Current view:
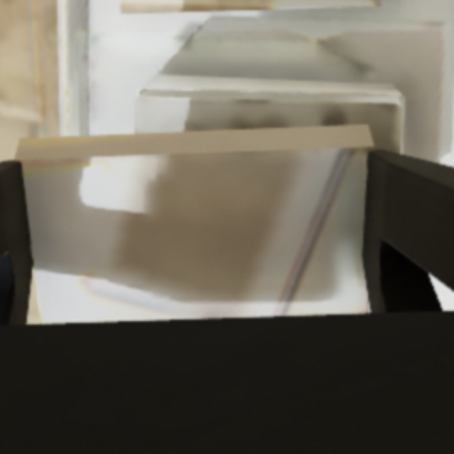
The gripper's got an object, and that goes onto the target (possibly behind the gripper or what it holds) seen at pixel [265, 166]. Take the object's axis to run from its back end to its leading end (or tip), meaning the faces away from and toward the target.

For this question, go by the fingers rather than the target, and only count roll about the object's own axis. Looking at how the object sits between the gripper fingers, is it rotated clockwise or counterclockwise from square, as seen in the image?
Counterclockwise

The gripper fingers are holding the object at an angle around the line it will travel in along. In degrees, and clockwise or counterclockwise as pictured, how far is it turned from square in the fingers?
2 degrees, counterclockwise

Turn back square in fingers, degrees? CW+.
+2°

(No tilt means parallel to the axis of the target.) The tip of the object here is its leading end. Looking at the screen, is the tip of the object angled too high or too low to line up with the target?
Too high

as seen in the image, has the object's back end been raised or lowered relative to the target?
it's been lowered.

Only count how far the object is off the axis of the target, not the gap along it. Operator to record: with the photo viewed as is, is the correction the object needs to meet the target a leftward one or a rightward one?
Rightward

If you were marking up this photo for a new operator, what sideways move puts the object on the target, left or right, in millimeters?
Right, 4.5 mm

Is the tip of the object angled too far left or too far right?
Too far left

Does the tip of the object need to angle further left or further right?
Further right

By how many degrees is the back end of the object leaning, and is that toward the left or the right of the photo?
11°, toward the right.
